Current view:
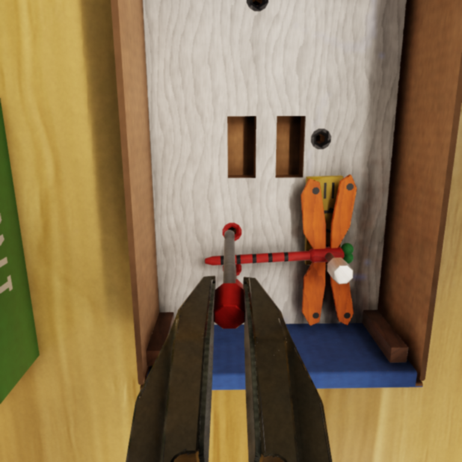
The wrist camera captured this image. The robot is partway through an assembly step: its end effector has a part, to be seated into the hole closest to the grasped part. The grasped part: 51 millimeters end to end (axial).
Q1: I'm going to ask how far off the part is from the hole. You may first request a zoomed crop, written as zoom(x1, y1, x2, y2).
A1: zoom(170, 150, 320, 300)
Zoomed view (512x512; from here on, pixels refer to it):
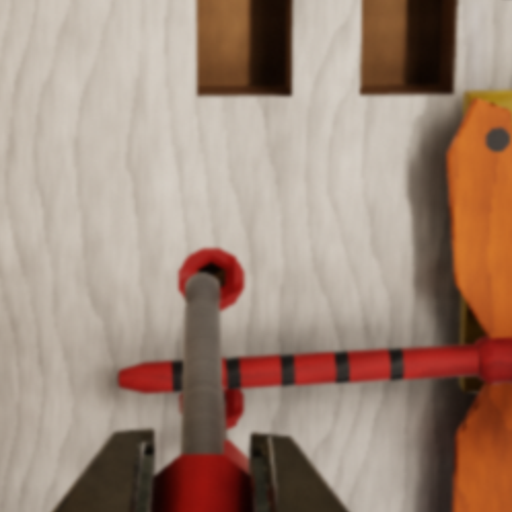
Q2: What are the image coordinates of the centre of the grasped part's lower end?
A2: (202, 277)
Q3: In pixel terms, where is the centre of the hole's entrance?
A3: (211, 280)
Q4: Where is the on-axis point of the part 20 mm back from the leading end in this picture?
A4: (202, 371)
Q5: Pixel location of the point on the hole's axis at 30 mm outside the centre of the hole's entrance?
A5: (215, 338)
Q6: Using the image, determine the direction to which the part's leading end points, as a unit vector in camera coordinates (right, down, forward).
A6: [0.00, -0.48, 0.88]
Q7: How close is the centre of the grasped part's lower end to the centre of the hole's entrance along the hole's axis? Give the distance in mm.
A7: Can't tell exactly when looking along the axis: about 34 to 56 mm. A side view would settle it.
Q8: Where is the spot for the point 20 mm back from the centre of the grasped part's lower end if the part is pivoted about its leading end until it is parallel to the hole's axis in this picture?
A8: (204, 327)
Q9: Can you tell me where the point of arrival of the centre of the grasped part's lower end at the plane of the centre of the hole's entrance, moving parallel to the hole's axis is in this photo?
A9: (198, 191)
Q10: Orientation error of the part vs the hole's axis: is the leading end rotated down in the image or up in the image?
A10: Up
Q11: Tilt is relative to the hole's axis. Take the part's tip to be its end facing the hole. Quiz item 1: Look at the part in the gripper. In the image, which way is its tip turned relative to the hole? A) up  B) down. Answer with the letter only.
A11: A
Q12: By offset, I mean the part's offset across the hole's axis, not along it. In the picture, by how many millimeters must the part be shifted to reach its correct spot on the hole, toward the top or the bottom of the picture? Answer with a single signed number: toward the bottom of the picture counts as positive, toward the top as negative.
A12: +13.8 mm
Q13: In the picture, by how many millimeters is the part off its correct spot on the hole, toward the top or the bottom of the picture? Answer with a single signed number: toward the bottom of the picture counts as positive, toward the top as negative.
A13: -13.8 mm
